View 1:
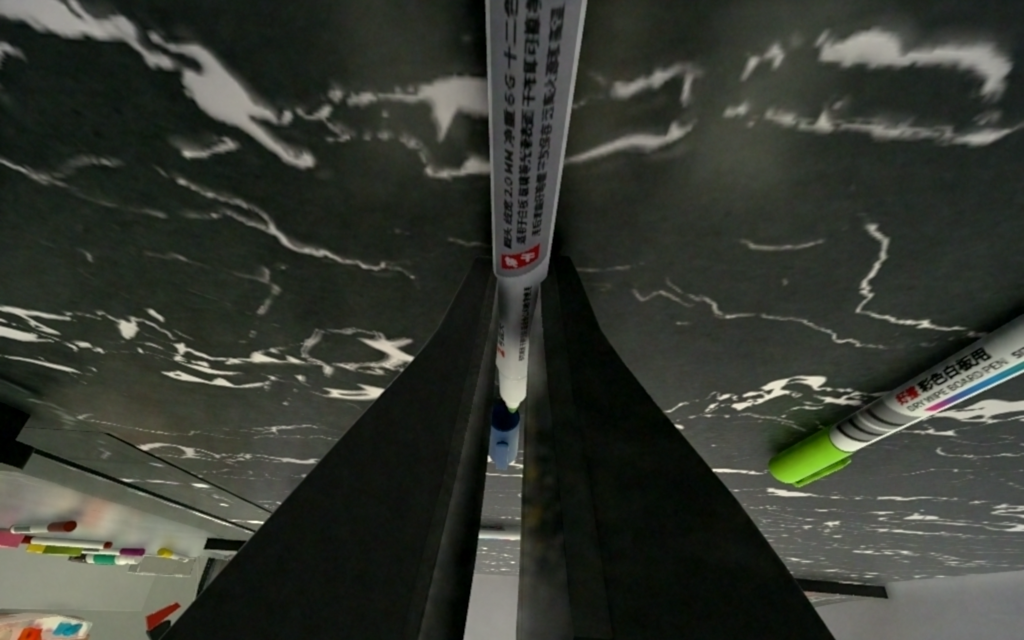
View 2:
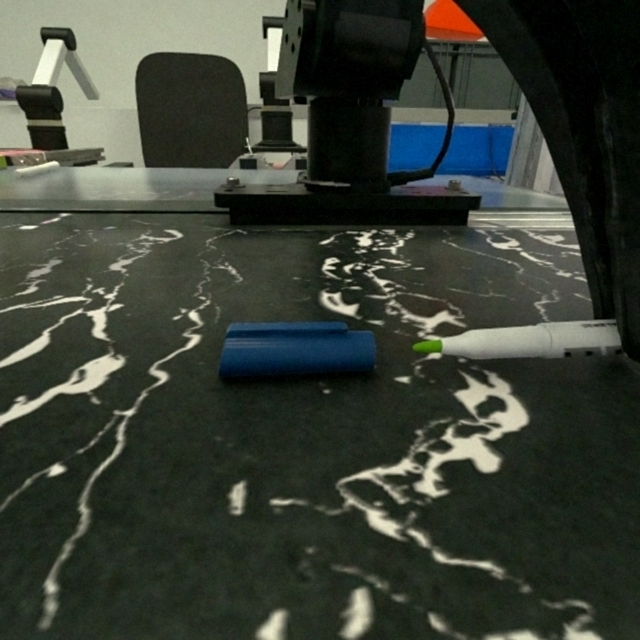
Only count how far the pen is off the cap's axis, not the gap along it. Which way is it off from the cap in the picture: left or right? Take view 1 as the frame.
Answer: Right

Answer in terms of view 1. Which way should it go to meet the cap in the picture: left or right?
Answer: Left

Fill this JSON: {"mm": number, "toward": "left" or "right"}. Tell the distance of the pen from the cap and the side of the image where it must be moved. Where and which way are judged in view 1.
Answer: {"mm": 2.5, "toward": "left"}

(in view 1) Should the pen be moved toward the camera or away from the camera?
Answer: away from the camera

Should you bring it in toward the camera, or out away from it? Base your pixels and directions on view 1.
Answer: Out away from it
